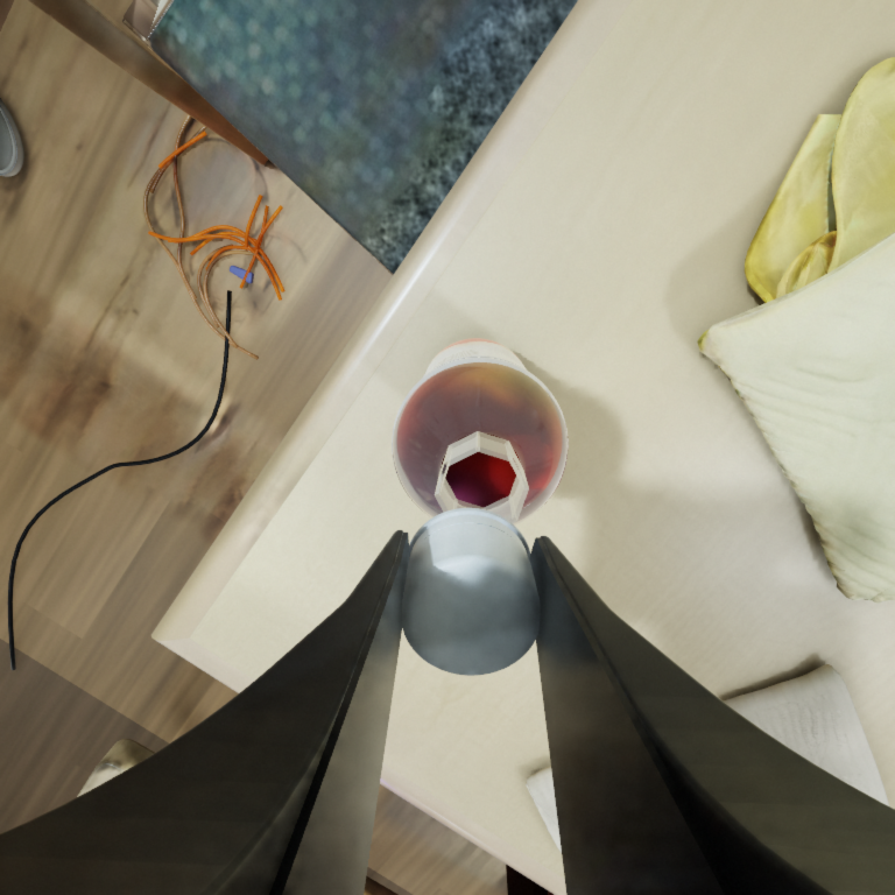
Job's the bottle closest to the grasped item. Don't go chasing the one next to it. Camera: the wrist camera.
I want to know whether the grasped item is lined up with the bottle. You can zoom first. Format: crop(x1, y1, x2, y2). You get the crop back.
crop(330, 370, 610, 650)
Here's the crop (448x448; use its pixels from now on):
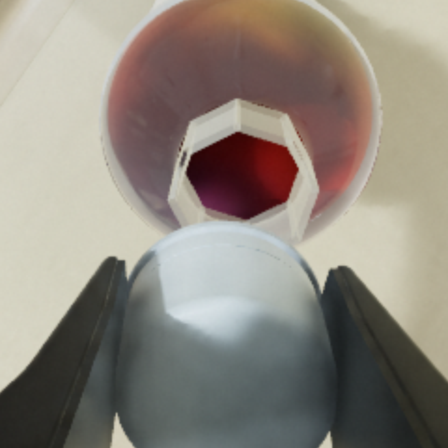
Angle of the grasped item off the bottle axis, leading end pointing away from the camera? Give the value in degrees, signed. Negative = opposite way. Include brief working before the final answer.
Leading end at [222, 310]
20 mm back along its center line: [223, 386]
If it were straight, that would be at [220, 373]
The difference has a component of 13.3 px away from the camera
At about 6.57 px/mm, that's 13.3 / 6.57 = 2.0 mm
Its back end leans asin(2.0 / 20) = 6° that way, so its leading end points toward the camera
Final answer: -6
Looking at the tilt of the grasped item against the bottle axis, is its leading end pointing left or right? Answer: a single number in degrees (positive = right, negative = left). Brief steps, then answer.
Leading end at [222, 310]
20 mm back along its center line: [223, 386]
If it were straight, that would be at [220, 373]
The difference has a component of 3.4 px right
At about 7.28 px/mm, that's 3.4 / 7.28 = 0.5 mm
Its back end leans asin(0.5 / 20) = 1° that way, so its leading end points left
Final answer: -1
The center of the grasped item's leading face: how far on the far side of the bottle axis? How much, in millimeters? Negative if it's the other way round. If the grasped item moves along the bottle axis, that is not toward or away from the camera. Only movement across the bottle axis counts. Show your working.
Leading end at [222, 310], bottle at [242, 195]
Gap along the axis ≈ 16.0 mm
Pushed straight on, it lands at [223, 271]
Its miss has a component of 76.2 px away from the camera
Scale that way ≈ 5.41 px/mm
Offset = 76.2 / 5.41 = 14.1 mm
Final answer: +14.1
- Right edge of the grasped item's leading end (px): [323, 310]
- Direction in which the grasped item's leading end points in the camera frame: [0.02, -0.33, 0.94]
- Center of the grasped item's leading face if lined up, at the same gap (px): [243, 227]
